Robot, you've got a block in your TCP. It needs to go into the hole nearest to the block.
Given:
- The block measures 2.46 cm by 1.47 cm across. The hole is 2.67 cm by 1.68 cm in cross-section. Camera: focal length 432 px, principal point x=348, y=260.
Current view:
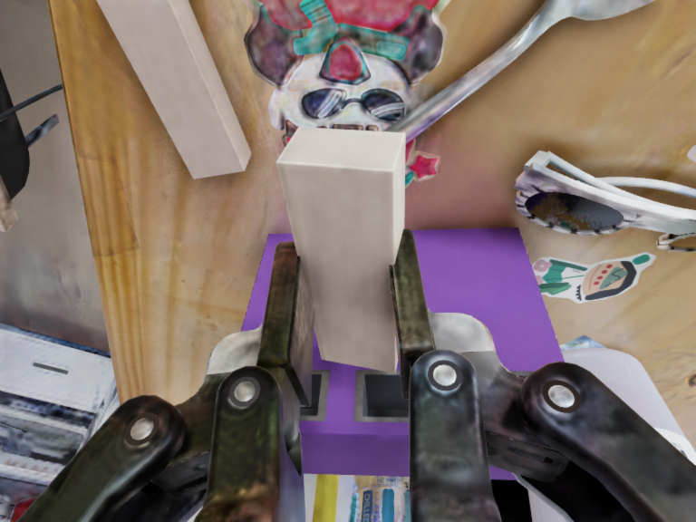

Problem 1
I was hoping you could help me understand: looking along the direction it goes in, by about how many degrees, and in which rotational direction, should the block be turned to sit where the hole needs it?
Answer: 11° counterclockwise

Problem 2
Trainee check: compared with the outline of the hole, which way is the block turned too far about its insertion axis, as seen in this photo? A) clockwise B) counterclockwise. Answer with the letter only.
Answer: A

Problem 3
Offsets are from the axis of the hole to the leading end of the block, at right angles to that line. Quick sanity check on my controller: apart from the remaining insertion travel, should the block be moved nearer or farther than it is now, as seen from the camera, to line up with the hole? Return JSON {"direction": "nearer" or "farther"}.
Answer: {"direction": "nearer"}

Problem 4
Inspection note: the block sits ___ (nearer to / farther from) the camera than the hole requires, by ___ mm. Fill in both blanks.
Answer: Farther from, 3 mm

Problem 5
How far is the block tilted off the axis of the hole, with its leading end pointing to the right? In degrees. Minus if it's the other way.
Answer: 0

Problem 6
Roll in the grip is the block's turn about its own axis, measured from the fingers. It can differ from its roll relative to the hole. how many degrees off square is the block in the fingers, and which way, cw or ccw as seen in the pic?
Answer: 15° cw

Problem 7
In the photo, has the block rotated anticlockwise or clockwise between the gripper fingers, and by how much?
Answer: It has rotated 15° clockwise between the fingers.

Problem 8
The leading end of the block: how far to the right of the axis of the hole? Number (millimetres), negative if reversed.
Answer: -12

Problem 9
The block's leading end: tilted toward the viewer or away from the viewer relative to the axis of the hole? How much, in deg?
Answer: away, 1 degree
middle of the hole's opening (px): x=399, y=395
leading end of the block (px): x=362, y=347
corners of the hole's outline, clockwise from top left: x=363, y=374, x=434, y=375, x=438, y=417, x=362, y=416
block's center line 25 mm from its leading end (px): x=357, y=299
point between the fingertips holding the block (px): x=347, y=258
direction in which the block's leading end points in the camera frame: [0.08, 0.70, 0.71]

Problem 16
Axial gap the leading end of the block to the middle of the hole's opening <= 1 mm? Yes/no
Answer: no
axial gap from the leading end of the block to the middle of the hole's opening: 26 mm
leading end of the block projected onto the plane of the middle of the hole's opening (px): x=366, y=387
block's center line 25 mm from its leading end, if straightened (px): x=357, y=298
